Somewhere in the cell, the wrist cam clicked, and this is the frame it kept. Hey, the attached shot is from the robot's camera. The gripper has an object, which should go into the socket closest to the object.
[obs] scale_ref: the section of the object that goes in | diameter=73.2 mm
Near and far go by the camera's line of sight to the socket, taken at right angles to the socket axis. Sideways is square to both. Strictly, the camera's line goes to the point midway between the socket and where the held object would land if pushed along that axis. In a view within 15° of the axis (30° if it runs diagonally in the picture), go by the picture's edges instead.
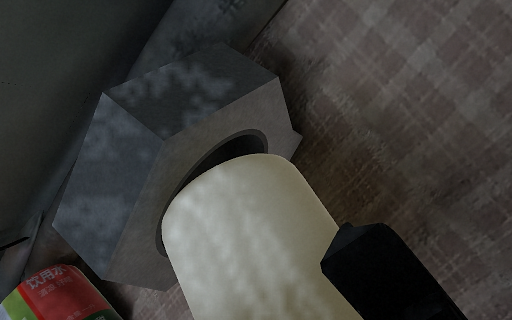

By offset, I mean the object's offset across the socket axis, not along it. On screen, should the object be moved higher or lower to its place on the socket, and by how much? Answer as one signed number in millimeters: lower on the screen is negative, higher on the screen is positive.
-2.8 mm
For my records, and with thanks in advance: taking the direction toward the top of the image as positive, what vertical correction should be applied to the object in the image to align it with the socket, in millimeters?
-2.8 mm
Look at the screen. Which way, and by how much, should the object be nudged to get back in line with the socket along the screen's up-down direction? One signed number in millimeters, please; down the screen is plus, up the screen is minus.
+2.8 mm
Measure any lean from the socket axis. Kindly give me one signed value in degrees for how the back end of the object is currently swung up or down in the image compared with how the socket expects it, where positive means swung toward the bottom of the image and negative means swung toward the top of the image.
+20°
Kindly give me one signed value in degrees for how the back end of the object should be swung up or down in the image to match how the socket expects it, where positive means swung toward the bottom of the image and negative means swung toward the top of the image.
-20°
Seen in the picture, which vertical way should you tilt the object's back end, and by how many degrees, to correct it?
Up, 20°
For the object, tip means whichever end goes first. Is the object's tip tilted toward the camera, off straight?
No.
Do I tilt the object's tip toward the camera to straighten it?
Yes.
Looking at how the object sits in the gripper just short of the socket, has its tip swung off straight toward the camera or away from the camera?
Its tip has swung 5° away from the camera.
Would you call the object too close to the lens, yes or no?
Yes
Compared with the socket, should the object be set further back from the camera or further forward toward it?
Further back
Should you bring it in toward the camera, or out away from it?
Out away from it
